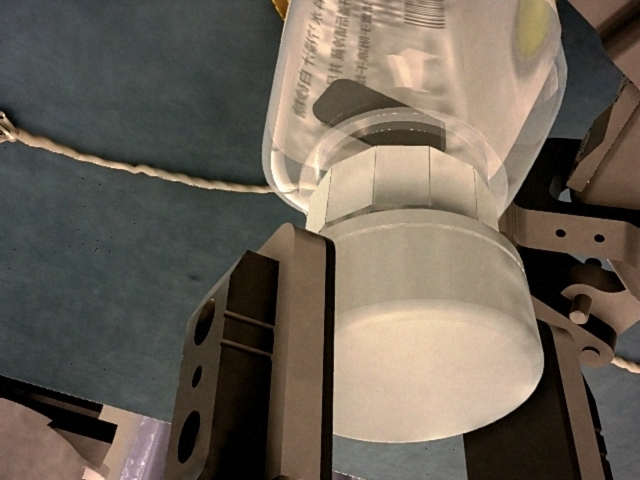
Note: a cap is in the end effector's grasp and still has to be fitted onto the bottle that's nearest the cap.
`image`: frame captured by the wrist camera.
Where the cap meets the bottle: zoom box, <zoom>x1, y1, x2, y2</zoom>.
<zoom>210, 30, 590, 410</zoom>
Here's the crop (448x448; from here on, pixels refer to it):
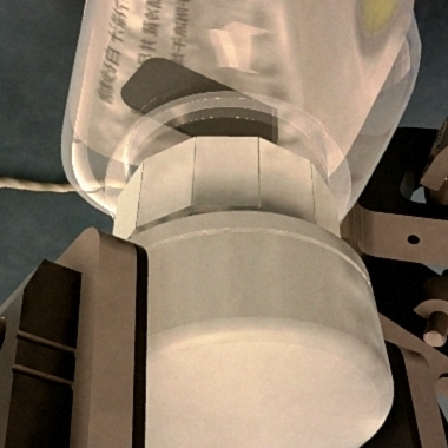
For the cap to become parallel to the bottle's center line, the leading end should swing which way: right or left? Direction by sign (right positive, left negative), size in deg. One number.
6
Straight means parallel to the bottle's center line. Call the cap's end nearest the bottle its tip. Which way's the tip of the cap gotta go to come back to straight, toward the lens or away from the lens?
Away
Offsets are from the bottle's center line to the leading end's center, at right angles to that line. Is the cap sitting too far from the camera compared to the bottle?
No
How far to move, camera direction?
3.3 mm away from the camera.
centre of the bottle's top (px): [224, 288]
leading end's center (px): [223, 307]
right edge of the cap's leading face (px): [368, 299]
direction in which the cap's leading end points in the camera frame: [-0.02, -0.76, 0.65]
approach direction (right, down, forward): [0.10, -0.72, 0.68]
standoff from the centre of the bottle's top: 6.3 mm
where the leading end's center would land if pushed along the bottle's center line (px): [224, 274]
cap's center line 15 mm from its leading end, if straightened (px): [220, 396]
